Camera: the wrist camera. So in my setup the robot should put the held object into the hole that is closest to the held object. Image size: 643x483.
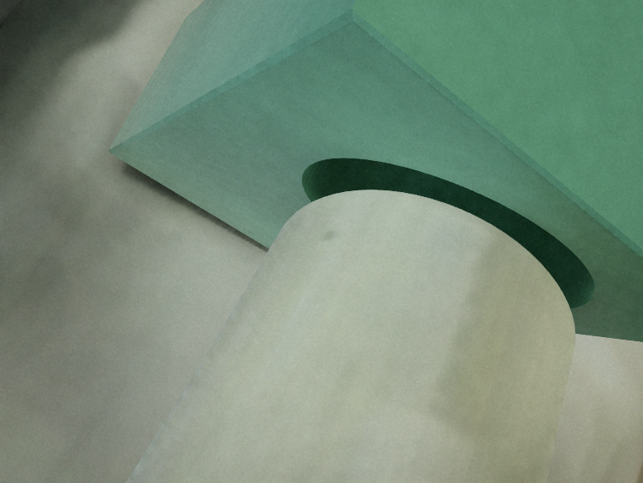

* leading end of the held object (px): (414, 307)
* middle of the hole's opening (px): (439, 241)
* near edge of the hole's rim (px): (463, 186)
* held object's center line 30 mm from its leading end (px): (362, 435)
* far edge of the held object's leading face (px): (383, 380)
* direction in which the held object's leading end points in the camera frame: [0.39, -0.68, 0.62]
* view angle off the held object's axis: 53°
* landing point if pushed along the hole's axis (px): (442, 242)
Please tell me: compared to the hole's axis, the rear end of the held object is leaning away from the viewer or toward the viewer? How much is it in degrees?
toward, 24°
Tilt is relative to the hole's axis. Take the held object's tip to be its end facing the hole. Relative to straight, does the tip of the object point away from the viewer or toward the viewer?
away
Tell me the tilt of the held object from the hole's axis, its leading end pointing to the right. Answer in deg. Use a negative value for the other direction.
-1
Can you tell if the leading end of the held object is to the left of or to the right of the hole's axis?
right
